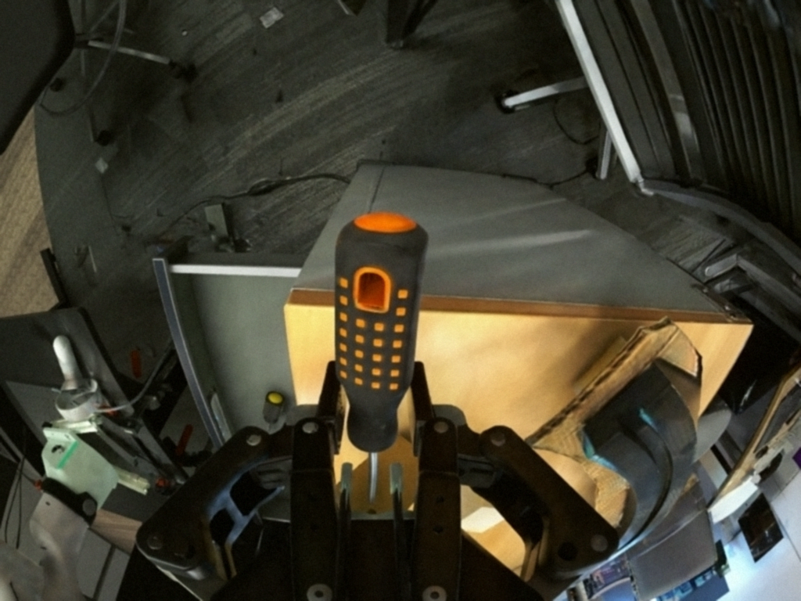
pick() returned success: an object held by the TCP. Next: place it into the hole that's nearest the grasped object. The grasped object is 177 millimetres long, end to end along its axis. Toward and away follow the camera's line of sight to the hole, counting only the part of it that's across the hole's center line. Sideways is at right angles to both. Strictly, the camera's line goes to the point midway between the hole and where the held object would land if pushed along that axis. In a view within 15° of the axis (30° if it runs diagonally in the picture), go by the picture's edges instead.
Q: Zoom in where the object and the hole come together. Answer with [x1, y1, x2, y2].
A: [320, 450, 420, 550]
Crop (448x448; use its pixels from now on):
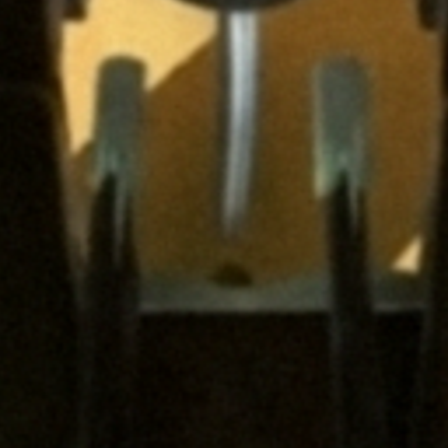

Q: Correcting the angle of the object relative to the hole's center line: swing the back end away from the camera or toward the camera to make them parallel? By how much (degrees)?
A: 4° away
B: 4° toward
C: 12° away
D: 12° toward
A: C

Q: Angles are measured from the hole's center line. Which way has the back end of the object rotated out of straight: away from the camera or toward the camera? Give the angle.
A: Toward the camera, 12°

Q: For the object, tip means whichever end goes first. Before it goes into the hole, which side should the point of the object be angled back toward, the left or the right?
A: It should be angled back toward the left.

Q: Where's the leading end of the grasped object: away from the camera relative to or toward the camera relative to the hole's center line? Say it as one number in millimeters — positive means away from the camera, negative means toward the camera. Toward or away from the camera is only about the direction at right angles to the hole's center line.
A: 3.6

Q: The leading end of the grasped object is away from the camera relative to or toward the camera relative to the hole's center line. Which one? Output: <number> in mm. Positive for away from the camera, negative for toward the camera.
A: 3.6

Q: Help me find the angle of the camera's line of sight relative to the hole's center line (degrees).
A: 33°

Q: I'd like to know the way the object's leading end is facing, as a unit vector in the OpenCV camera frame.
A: [-0.08, 0.87, 0.48]

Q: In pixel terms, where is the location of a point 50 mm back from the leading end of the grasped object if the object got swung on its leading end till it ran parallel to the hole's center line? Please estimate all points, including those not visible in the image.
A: (380, 69)

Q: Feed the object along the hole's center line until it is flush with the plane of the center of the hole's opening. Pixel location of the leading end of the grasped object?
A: (221, 245)

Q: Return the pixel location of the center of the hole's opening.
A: (232, 282)

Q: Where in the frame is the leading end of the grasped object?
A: (227, 240)

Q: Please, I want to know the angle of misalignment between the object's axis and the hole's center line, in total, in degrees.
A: 20°

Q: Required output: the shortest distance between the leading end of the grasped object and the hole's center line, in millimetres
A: 5.9 mm
